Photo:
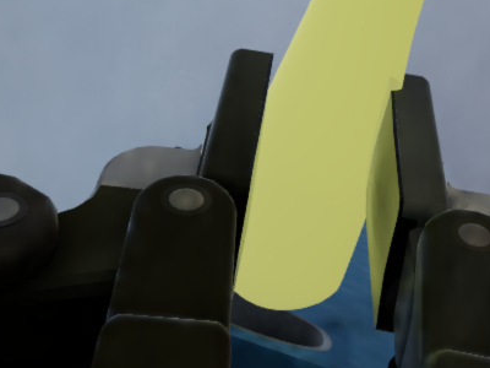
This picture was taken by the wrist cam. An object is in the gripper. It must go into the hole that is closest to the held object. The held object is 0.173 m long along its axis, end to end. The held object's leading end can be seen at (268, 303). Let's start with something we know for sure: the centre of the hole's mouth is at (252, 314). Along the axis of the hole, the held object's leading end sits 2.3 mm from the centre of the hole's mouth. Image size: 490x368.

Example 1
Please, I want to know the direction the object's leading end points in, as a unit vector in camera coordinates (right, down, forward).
[-0.26, 0.81, 0.52]
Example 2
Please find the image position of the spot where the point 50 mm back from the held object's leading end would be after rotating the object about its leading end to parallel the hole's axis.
(368, 61)
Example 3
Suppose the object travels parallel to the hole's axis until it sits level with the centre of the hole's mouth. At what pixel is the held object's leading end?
(263, 314)
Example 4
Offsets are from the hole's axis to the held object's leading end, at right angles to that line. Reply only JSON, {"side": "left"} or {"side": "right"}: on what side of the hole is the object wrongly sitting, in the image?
{"side": "right"}
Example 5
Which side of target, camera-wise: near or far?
Far.
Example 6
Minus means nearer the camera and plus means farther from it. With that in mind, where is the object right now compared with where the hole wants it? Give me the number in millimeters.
+1.8 mm
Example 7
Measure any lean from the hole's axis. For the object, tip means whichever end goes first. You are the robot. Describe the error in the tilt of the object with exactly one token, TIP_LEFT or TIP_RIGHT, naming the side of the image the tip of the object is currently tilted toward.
TIP_RIGHT
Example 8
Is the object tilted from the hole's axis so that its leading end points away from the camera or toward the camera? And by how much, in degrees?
away, 28 degrees
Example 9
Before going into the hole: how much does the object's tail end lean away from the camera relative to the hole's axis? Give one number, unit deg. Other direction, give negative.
-28
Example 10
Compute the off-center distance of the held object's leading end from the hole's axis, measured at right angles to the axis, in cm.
0.26 cm
